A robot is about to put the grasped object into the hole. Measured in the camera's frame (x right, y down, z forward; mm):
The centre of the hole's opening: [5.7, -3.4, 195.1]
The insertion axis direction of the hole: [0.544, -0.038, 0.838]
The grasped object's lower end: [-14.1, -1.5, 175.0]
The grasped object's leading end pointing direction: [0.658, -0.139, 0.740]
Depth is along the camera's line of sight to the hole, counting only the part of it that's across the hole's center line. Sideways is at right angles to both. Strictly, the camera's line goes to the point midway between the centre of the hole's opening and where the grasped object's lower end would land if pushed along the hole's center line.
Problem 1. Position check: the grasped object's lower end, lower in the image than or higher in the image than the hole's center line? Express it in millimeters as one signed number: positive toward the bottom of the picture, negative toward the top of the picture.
0.6

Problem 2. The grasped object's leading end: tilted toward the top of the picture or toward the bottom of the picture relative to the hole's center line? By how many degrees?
6° up

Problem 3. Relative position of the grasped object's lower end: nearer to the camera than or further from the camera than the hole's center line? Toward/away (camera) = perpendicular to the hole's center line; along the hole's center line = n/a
further

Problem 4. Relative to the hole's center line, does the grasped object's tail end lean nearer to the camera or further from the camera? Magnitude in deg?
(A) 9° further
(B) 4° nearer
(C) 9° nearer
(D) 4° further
A
